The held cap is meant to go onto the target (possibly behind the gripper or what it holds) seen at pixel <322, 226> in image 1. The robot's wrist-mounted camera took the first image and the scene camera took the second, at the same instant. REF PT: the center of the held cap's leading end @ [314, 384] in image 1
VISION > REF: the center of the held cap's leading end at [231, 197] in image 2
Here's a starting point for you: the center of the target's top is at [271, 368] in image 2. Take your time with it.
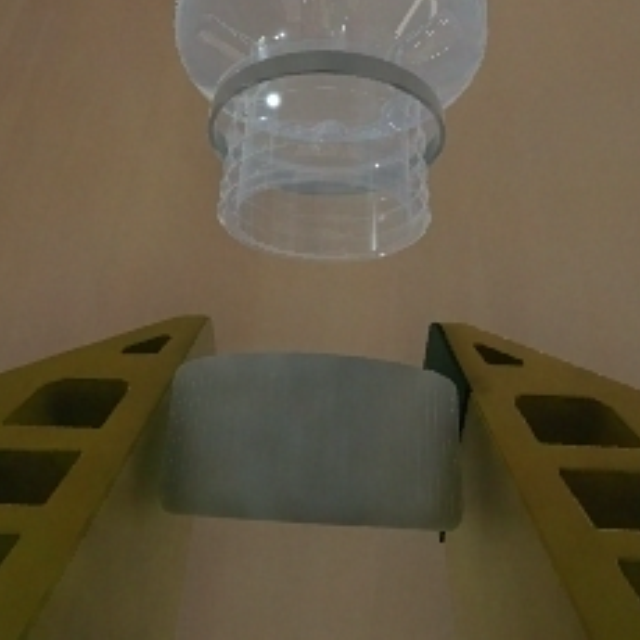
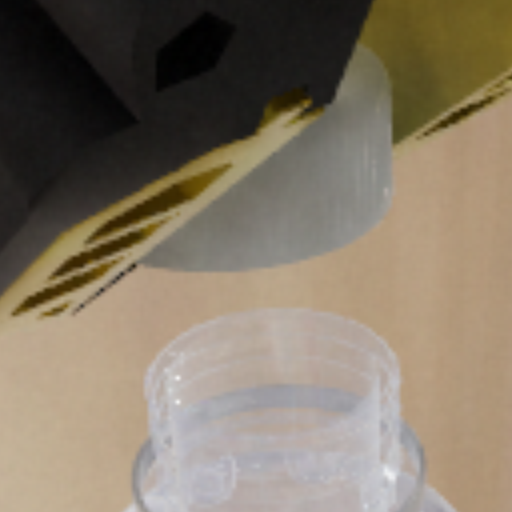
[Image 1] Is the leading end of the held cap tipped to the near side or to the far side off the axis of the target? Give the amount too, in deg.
0°

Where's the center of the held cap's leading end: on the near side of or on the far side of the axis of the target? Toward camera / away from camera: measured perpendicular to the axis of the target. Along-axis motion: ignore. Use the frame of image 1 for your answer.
Far side

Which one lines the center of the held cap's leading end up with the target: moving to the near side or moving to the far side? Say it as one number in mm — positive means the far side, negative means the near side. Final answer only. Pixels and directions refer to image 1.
-5
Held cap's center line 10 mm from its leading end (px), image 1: [310, 475]
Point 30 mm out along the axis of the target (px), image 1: [314, 481]
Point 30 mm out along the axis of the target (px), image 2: [253, 116]
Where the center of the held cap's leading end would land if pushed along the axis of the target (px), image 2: [244, 349]
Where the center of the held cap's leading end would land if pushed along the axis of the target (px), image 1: [319, 241]
